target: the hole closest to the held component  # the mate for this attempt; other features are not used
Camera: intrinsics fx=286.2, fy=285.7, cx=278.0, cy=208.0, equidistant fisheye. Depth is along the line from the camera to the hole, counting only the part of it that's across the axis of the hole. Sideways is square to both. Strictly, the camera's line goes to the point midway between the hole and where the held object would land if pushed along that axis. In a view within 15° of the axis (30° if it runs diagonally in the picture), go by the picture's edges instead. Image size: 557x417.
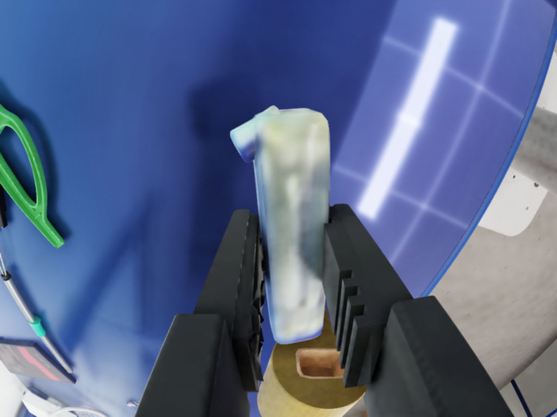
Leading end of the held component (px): (296, 333)
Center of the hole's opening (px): (323, 363)
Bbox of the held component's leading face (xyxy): [272, 319, 321, 348]
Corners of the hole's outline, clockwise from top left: (298, 349), (343, 350), (349, 376), (300, 376)
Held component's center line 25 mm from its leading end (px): (294, 268)
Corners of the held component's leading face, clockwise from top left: (272, 327), (313, 319), (321, 339), (277, 348)
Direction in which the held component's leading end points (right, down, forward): [0.06, 0.90, 0.44]
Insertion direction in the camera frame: [-0.19, 0.86, 0.47]
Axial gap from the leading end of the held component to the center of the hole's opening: 8.7 mm
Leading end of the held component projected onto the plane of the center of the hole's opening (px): (290, 349)
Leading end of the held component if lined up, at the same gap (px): (332, 348)
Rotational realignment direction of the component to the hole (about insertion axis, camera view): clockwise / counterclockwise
clockwise
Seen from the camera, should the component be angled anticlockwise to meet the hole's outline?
No
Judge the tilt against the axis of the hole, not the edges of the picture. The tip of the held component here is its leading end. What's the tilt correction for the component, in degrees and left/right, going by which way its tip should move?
14° left
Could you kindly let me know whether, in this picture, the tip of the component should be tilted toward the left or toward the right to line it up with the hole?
The tip should be tilted toward the left.
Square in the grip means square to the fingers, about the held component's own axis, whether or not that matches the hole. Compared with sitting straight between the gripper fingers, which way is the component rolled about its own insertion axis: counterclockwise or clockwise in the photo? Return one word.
counterclockwise
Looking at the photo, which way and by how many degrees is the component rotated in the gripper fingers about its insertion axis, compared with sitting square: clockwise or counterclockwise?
counterclockwise, 9°
